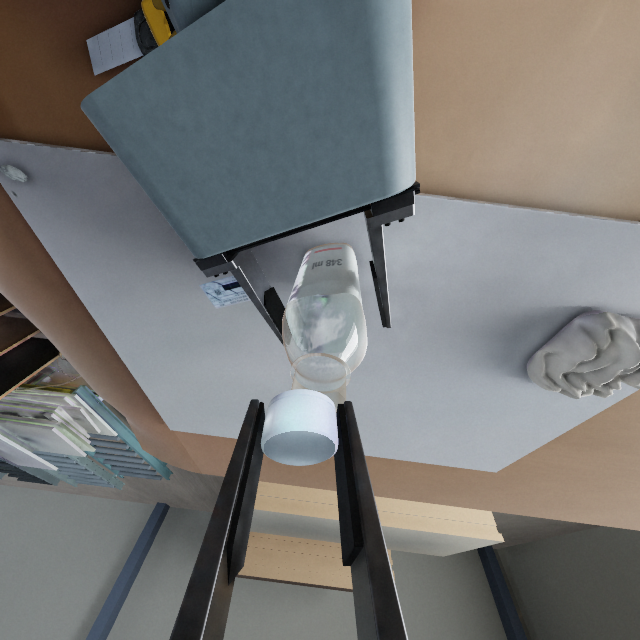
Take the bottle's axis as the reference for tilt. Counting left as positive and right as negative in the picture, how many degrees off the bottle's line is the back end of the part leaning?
-6°
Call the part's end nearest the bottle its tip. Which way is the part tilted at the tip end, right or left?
Left
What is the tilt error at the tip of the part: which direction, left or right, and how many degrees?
Left, 6°
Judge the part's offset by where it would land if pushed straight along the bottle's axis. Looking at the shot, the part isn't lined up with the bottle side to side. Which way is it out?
Left
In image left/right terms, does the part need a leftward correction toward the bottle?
No
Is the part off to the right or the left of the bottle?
It's off to the left.
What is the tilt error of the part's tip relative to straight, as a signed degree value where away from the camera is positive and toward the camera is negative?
+4°
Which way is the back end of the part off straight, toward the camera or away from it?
Toward the camera, by 4°.
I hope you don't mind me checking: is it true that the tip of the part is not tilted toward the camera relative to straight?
Yes
